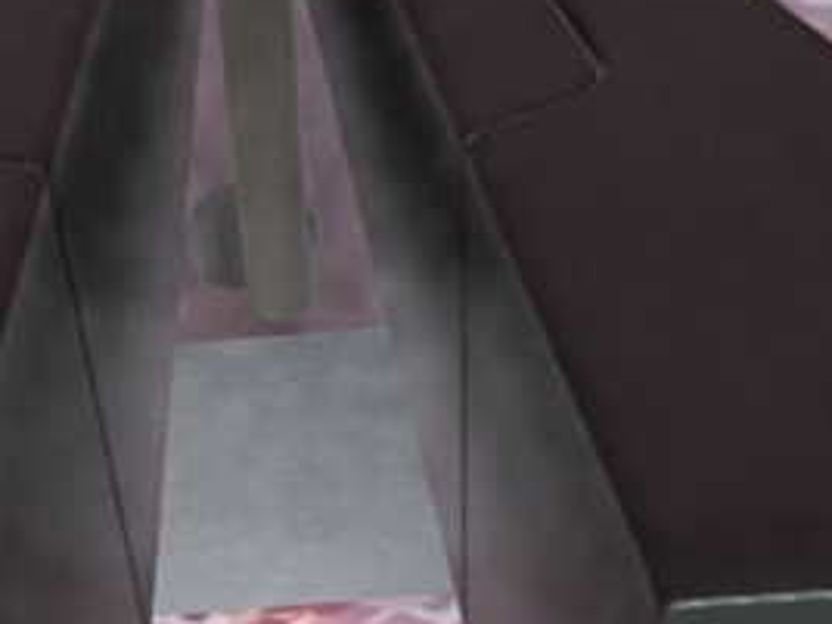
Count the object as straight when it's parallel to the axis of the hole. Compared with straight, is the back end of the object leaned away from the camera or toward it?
Away from the camera

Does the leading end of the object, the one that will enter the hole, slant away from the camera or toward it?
toward

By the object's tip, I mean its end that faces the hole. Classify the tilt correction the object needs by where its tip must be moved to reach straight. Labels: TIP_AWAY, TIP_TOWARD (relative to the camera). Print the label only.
TIP_AWAY

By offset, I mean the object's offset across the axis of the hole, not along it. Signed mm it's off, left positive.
-1.6 mm

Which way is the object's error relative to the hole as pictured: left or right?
Right

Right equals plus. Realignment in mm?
-1.6 mm

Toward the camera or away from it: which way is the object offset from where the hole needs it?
Toward
